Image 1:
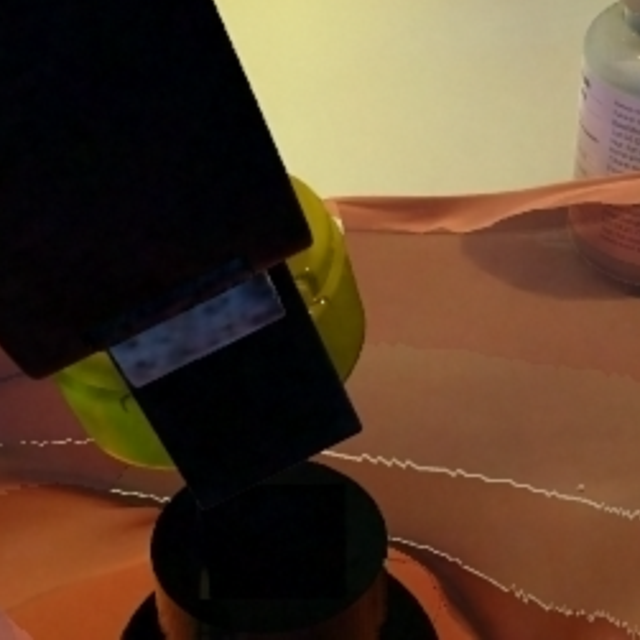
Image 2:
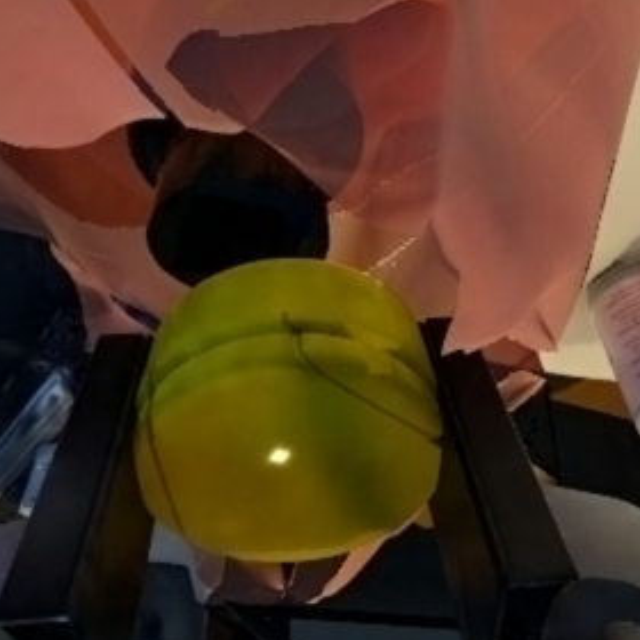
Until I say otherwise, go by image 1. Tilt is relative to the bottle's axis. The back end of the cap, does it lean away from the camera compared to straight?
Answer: No
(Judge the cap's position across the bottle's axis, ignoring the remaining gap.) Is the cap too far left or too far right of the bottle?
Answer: left
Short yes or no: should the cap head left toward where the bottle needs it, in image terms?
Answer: No
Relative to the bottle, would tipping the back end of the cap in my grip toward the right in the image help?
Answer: Yes
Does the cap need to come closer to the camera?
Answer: Yes.
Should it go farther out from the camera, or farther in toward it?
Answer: Farther in toward the camera, 8 mm.
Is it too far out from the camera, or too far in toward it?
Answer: Too far out from the camera, 8 mm.
